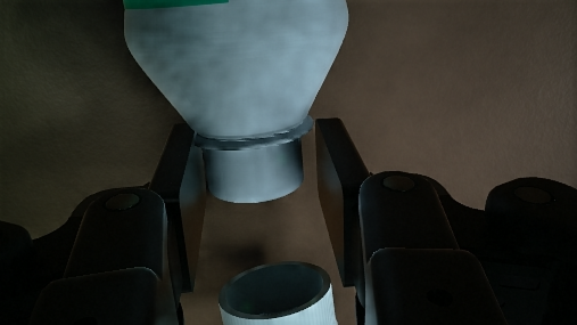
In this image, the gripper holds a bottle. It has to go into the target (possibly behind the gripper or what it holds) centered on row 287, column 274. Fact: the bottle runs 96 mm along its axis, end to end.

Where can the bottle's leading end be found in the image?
(256, 183)
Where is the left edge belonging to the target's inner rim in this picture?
(225, 296)
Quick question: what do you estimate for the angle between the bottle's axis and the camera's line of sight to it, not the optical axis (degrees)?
67°
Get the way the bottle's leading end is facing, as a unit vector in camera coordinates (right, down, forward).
[0.09, 0.93, 0.36]
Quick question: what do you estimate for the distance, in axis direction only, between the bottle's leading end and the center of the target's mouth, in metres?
0.0287 m
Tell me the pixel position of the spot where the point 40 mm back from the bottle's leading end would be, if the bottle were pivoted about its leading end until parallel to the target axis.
(227, 17)
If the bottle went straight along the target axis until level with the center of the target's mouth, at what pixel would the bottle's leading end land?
(274, 287)
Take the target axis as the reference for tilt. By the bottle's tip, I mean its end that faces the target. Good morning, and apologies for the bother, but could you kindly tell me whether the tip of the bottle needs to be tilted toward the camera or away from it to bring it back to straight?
Toward
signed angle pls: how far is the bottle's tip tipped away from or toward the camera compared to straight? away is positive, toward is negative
+8°
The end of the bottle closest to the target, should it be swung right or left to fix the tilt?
It should be swung right.
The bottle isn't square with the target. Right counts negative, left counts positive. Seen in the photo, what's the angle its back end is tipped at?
-3°
